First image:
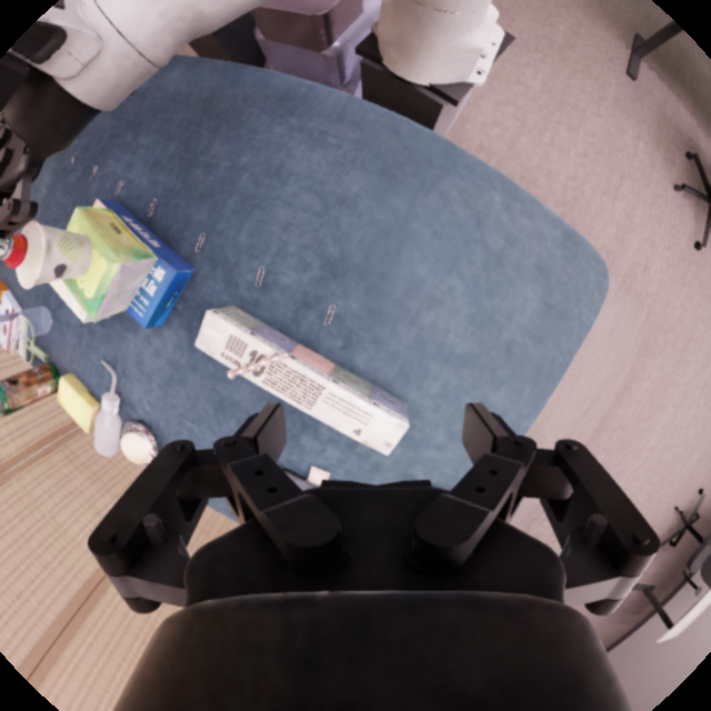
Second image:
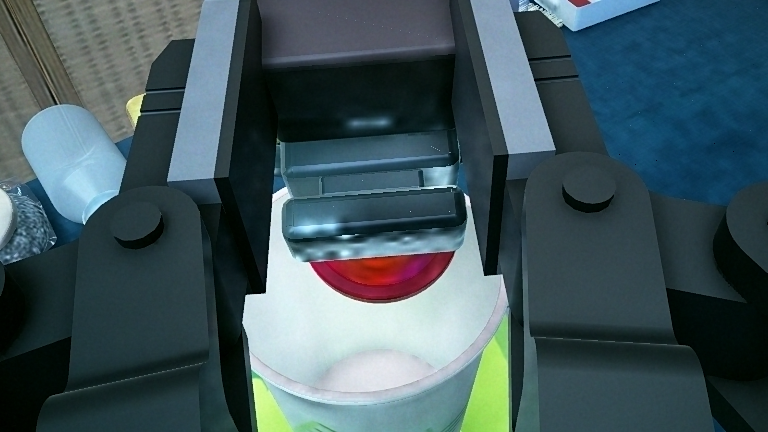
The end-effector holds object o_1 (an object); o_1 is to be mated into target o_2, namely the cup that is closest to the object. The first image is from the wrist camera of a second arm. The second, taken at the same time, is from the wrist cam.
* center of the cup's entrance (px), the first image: [28, 254]
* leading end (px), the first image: [17, 251]
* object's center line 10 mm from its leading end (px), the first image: [12, 249]
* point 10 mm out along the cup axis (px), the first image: [21, 255]
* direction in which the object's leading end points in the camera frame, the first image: [-0.24, -0.05, 0.97]
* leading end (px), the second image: [380, 230]
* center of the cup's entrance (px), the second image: [362, 268]
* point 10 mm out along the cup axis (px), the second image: [358, 242]
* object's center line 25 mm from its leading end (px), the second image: [375, 186]
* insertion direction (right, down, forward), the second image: [0.07, 0.66, 0.74]
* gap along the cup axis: 13.5 mm
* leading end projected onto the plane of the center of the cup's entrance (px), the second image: [384, 265]
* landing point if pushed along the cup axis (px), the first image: [27, 251]
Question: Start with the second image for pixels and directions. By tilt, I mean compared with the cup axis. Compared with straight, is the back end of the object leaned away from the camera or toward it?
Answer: Toward the camera
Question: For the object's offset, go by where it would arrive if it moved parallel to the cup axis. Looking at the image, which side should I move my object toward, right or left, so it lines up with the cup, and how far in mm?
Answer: Left, 5.6 mm
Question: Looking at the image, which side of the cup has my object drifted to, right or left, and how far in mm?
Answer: Right, 5.6 mm
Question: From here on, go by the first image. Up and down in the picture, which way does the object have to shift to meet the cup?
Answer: Down
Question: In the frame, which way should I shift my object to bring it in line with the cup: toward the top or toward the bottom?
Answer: bottom
